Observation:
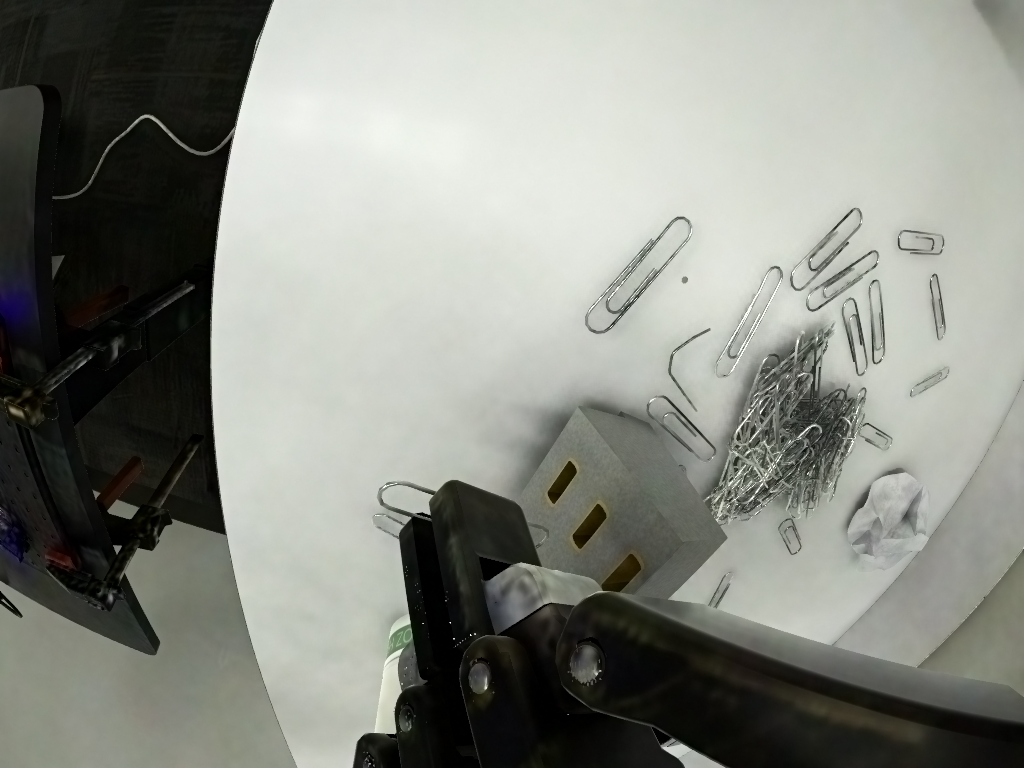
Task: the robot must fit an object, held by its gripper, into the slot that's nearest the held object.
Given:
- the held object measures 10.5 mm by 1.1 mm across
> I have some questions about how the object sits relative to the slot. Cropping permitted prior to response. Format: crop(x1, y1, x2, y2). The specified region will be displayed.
crop(510, 470, 630, 590)
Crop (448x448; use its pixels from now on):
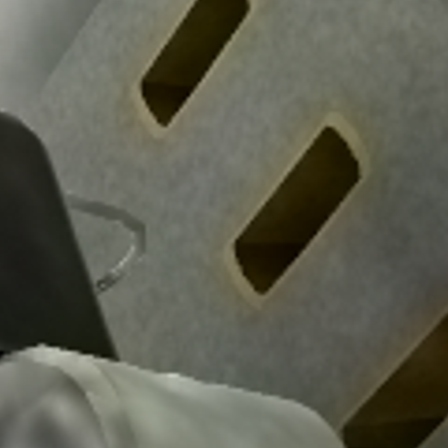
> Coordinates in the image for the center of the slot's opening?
[295, 212]
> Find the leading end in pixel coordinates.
[129, 270]
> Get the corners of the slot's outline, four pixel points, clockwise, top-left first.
[331, 118], [367, 172], [259, 302], [228, 249]
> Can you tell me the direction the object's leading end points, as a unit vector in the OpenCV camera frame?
[0.74, 0.41, 0.53]
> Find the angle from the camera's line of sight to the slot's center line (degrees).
45°
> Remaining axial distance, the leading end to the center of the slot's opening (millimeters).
16 mm
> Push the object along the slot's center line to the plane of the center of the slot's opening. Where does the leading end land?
[289, 271]
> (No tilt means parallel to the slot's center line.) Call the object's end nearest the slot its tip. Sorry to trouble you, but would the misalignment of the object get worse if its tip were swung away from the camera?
Yes
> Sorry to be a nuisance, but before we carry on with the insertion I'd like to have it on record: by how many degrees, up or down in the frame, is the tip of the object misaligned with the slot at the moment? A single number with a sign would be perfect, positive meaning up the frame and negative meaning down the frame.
-10°
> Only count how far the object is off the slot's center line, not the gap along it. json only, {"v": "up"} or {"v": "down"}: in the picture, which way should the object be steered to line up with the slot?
{"v": "up"}
